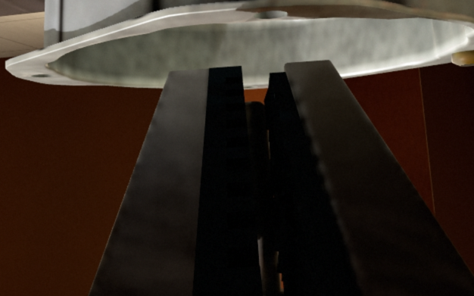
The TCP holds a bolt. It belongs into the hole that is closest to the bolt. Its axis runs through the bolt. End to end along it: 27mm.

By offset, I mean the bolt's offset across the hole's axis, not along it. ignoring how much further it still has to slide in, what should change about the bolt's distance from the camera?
make it closer
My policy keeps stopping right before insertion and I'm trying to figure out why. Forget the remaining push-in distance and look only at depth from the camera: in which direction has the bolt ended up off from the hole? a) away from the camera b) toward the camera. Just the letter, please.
a
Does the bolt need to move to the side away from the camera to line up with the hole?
No
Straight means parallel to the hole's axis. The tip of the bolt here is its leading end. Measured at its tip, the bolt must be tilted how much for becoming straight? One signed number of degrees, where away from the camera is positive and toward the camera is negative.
-5°
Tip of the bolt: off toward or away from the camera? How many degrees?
Away, 5°
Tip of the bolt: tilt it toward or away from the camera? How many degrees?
Toward, 5°
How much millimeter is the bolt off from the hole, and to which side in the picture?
4 mm to the left
